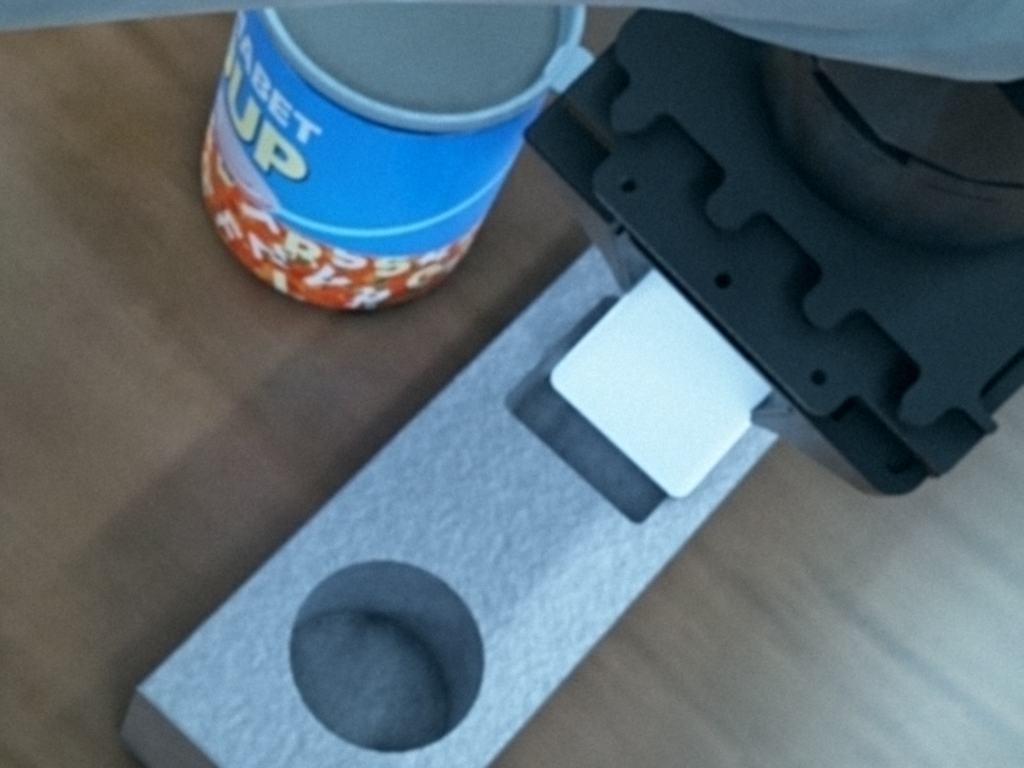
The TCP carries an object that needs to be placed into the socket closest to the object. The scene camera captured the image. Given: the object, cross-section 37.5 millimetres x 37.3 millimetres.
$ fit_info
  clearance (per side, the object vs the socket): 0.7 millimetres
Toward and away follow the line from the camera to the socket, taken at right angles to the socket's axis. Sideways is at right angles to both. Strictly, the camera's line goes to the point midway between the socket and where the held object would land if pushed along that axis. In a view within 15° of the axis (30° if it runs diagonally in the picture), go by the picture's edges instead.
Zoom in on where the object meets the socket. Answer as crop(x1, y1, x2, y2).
crop(410, 100, 900, 590)
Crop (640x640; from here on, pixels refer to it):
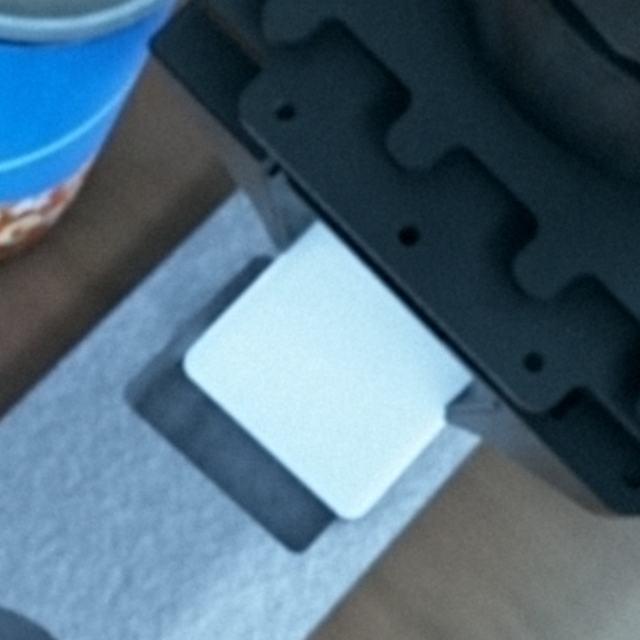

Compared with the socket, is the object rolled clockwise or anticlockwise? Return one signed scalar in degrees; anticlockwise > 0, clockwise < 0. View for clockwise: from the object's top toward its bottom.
0

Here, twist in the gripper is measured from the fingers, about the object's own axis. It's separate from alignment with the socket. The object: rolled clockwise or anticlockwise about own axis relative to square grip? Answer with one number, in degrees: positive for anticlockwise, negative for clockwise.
+3

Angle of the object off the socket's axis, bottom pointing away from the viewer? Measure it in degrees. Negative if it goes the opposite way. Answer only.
+4

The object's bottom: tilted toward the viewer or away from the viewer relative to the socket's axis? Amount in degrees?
4 deg away

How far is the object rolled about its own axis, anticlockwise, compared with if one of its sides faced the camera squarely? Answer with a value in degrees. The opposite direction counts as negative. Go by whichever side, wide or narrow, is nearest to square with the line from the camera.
-1

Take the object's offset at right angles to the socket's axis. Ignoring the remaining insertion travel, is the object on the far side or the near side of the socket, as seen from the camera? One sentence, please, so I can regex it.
It is on the far side.
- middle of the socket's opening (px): (279, 400)
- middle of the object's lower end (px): (334, 370)
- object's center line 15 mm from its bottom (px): (363, 337)
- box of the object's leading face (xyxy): [176, 220, 487, 527]
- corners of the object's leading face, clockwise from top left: (319, 220), (487, 374), (349, 527), (176, 366)
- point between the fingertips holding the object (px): (386, 299)
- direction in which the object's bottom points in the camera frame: [-0.23, 0.34, 0.91]
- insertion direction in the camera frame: [-0.26, 0.41, 0.87]
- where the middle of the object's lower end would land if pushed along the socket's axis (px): (327, 378)
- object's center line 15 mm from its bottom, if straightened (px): (365, 331)
